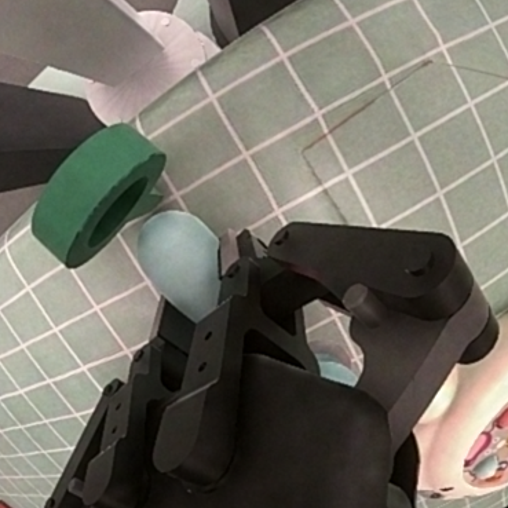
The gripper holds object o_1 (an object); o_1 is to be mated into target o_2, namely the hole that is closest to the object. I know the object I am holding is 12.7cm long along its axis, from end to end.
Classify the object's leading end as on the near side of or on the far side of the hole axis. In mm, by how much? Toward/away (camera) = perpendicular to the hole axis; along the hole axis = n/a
Can't tell exactly from this view: probably between 2.0 mm to the near side and 10.0 mm to the far side. I'd look again from closer, or from another side.
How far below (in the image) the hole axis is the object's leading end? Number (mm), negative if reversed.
-5.6
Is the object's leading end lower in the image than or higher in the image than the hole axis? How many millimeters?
5.6 mm higher
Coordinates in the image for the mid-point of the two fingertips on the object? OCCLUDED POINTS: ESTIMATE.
x=212, y=282
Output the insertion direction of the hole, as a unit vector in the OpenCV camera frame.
[-0.77, -0.64, -0.01]
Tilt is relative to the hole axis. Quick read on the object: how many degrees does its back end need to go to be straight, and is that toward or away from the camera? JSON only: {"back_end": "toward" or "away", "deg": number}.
{"back_end": "away", "deg": 4}
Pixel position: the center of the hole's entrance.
x=118, y=212
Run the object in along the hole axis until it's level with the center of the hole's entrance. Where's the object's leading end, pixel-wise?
x=129, y=203
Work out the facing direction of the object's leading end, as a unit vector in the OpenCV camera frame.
[-0.67, -0.74, 0.09]
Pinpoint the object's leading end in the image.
x=148, y=220
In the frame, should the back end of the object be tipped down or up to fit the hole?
up
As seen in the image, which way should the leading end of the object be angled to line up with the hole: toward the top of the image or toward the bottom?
bottom
